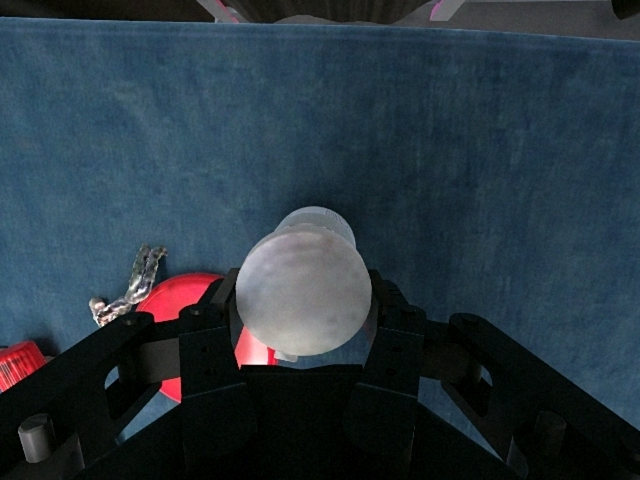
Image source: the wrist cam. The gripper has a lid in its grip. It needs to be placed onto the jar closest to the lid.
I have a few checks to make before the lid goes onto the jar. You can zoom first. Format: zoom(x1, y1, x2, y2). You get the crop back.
zoom(200, 170, 420, 390)
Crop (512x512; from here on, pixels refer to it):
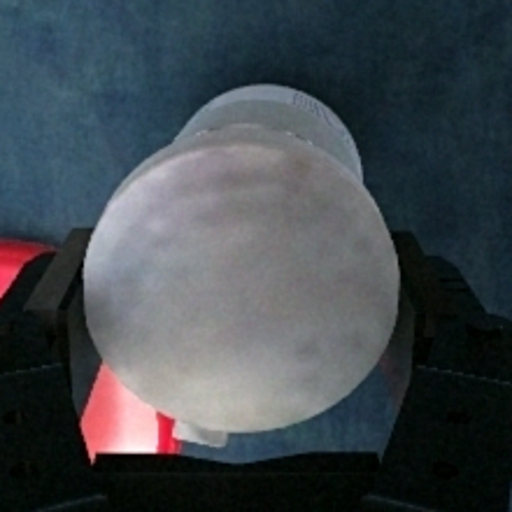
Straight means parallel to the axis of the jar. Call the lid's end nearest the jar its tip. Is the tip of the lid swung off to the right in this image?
No.
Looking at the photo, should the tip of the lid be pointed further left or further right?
It should be pointed further right.
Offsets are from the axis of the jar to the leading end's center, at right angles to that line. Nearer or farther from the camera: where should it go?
farther
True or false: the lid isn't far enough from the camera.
True
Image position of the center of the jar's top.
x=248, y=237
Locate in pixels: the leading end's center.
x=242, y=271
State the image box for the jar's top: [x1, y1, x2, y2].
[132, 122, 366, 342]
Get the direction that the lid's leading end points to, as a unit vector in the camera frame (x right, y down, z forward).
[-0.03, -0.29, 0.96]
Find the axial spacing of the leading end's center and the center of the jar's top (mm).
25.3 mm
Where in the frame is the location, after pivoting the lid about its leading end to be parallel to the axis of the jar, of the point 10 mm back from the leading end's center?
x=235, y=296
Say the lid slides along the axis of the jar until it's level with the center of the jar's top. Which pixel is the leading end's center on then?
x=257, y=220
